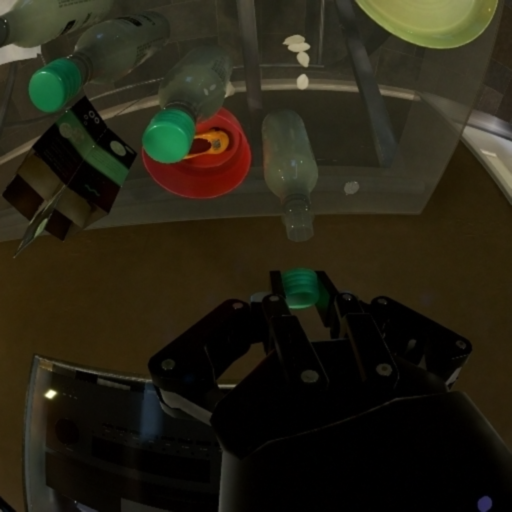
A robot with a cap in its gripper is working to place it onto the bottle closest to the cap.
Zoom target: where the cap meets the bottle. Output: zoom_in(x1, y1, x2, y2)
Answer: zoom_in(230, 200, 370, 340)
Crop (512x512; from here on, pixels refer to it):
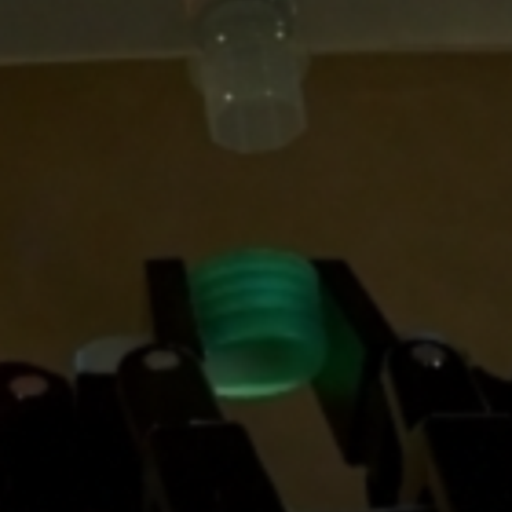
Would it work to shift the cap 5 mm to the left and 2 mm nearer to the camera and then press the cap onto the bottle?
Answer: No. That move goes the wrong way. Move the cap 5 mm to the right and 2 mm nearer to the camera. Then guide it straight on.
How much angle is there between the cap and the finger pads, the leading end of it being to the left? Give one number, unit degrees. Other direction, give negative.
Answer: 0.6
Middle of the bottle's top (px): (257,123)
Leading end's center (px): (247,285)
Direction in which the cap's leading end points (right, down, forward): [-0.01, -0.82, 0.57]
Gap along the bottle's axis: 34 mm
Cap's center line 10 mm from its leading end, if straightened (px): (252,335)
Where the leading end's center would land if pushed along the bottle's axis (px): (231,133)
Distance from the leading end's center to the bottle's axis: 6 mm
